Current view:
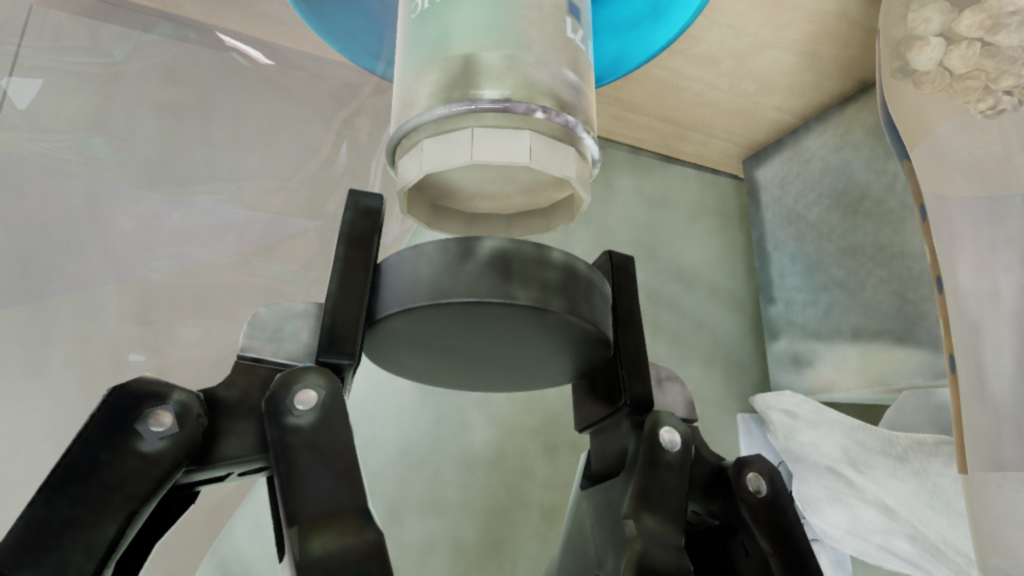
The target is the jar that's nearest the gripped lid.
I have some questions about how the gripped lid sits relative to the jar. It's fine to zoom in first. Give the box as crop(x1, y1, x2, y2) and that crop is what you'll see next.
crop(250, 70, 680, 500)
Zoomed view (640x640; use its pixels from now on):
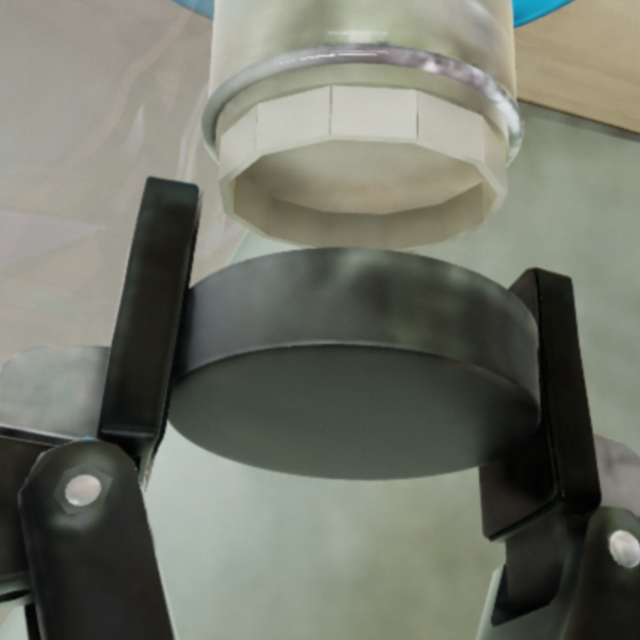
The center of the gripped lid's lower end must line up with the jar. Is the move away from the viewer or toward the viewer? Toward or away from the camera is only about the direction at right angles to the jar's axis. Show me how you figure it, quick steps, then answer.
Leading end at (355, 342), jar at (362, 203)
Gap along the axis ≈ 23.6 mm
Pushed straight on, it lands at (357, 187)
Its miss has a component of 16.8 px toward the viewer
Scale that way ≈ 2.81 px/mm
Offset = 16.8 / 2.81 = 6.0 mm
Answer: Away
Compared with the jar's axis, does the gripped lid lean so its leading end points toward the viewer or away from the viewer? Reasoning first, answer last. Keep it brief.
If it were straight, the gripped lid would be seen about 75° from end-on
It's seen about 64° from end-on
Its rear end leans 75 - 64 = 11° toward the viewer, so its leading end points away from the viewer
Answer: Away
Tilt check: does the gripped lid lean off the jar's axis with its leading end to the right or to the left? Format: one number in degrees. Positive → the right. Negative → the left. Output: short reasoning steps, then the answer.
Leading end at (355, 342)
10 mm back along its center line: (353, 409)
If it were straight, that would be at (355, 413)
The difference has a component of 2.1 px to the left
At about 7.41 px/mm, that's 2.1 / 7.41 = 0.3 mm
Its rear end leans asin(0.3 / 10) = 2° that way, so its leading end points to the right
Answer: +2
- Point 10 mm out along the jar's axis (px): (361, 265)
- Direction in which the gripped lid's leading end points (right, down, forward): [0.02, -0.89, 0.46]
